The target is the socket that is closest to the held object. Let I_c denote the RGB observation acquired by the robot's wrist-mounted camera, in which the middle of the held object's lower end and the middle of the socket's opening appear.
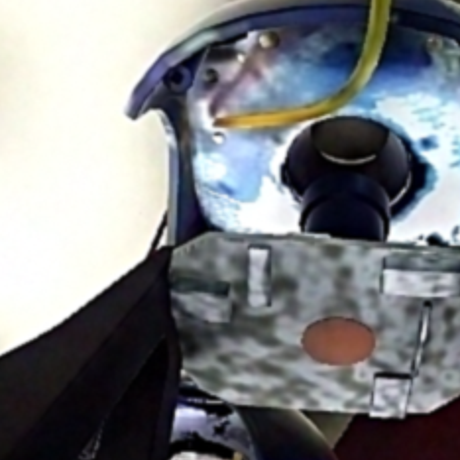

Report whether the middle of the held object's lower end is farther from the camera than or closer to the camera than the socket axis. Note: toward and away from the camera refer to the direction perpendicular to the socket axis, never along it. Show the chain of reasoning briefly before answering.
Leading end at (345, 205), socket at (347, 170)
Gap along the axis ≈ 6.2 mm
Pushed straight in, it lands at (346, 185)
Its miss has a component of 15.1 px farther from the camera
Scale that way ≈ 4.28 px/mm
Offset = 15.1 / 4.28 = 3.5 mm
Final answer: farther
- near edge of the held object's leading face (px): (347, 169)
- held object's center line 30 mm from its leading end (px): (339, 326)
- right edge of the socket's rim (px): (411, 173)
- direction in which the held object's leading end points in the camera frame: [0.05, -0.46, 0.88]
